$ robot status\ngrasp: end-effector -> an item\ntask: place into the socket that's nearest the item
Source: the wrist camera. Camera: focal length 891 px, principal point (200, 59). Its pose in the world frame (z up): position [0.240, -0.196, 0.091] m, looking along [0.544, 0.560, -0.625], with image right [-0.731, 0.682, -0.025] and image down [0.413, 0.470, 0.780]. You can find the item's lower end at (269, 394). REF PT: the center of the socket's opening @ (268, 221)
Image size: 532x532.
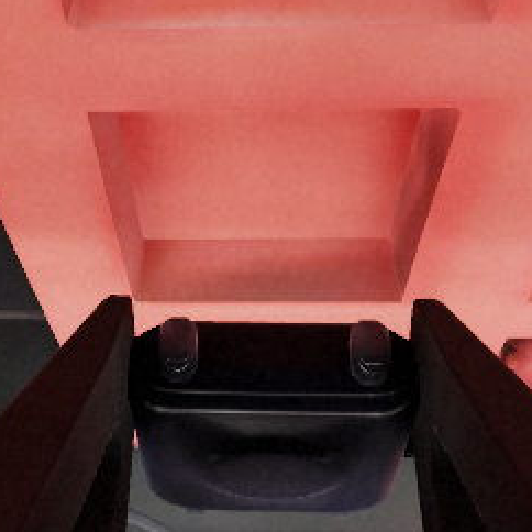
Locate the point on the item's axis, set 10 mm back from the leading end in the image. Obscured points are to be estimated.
(270, 472)
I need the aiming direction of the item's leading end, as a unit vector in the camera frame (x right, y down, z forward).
[0.04, -0.72, 0.70]
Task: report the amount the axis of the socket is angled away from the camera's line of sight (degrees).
62 deg
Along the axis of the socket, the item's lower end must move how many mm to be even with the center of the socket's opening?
27 mm
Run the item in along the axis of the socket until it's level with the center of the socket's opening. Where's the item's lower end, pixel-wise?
(265, 209)
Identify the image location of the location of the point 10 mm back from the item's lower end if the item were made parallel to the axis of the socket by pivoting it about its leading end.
(271, 475)
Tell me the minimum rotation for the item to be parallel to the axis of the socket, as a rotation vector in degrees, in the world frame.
[-5, 3, 0]
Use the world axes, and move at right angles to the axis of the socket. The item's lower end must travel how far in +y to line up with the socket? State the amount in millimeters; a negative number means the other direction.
3
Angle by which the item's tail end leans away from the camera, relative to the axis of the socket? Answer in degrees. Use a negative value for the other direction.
-6
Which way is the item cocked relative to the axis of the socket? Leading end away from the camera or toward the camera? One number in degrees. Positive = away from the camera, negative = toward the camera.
6
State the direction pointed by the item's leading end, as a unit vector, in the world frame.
[0.06, 0.08, -1.00]
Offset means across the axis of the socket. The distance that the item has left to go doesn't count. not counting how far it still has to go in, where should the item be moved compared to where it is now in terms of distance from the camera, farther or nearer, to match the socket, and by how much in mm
farther, 4 mm
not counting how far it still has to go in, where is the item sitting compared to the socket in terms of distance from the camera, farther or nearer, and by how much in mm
nearer, 4 mm
